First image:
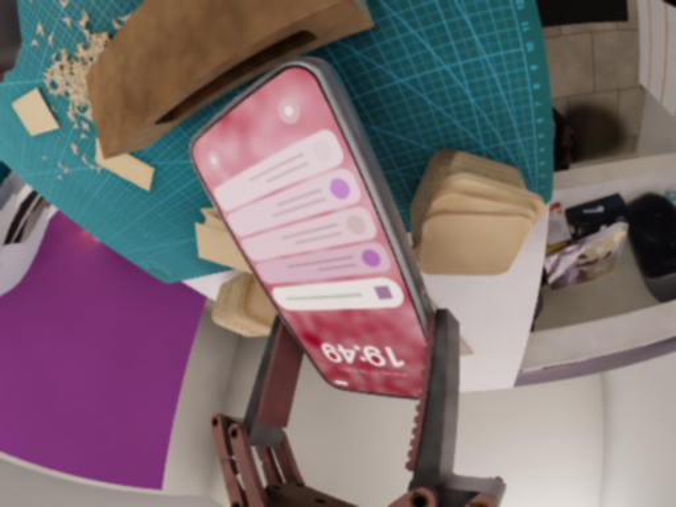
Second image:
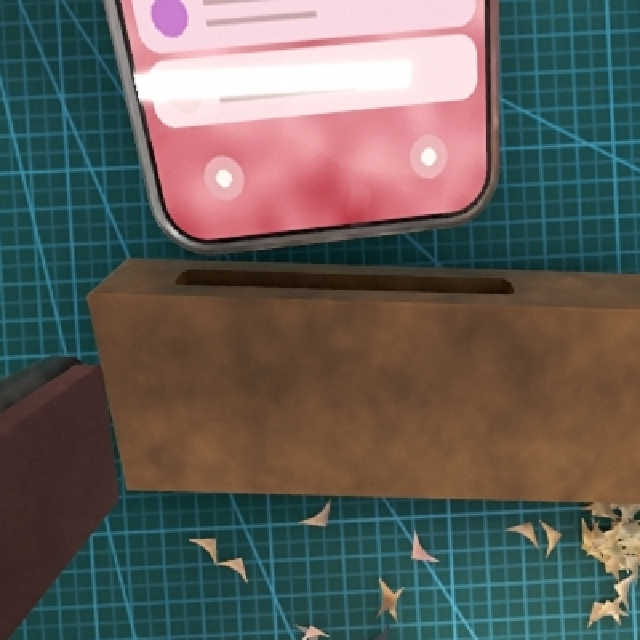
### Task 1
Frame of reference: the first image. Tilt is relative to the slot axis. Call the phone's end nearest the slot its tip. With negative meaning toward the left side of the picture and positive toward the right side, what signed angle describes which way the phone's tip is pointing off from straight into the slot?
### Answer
-8°

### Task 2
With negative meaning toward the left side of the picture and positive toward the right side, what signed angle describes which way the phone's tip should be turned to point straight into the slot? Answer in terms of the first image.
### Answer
+8°

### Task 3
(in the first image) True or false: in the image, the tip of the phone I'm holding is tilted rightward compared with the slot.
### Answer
False

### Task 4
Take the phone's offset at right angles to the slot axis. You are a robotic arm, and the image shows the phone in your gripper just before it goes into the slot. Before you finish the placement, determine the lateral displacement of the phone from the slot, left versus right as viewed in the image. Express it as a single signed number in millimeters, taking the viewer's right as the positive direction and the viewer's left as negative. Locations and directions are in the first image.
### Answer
+3.8 mm
